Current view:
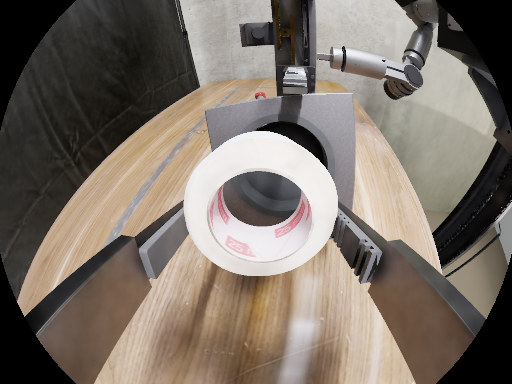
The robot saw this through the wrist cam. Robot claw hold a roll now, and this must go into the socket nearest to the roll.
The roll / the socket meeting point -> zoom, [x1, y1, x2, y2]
[180, 90, 380, 290]
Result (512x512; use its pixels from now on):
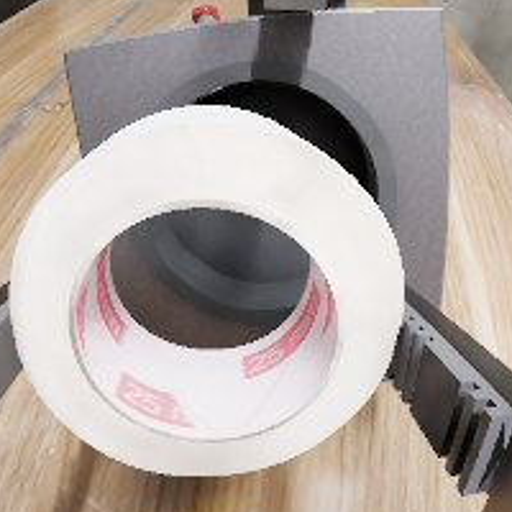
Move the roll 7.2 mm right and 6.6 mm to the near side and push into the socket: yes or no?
No. Swing the roll's tail end 9° left and 3° to the far side, pivoting on its leading end. Then make that move, and push it straight in.
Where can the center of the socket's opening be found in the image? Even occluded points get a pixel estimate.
[257, 203]
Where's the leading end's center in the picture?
[203, 263]
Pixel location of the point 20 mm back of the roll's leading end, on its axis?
[202, 308]
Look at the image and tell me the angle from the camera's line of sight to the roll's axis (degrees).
24
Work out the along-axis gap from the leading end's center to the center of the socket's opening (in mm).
33.9
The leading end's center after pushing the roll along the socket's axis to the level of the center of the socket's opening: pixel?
[225, 215]
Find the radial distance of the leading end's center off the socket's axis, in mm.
9.8
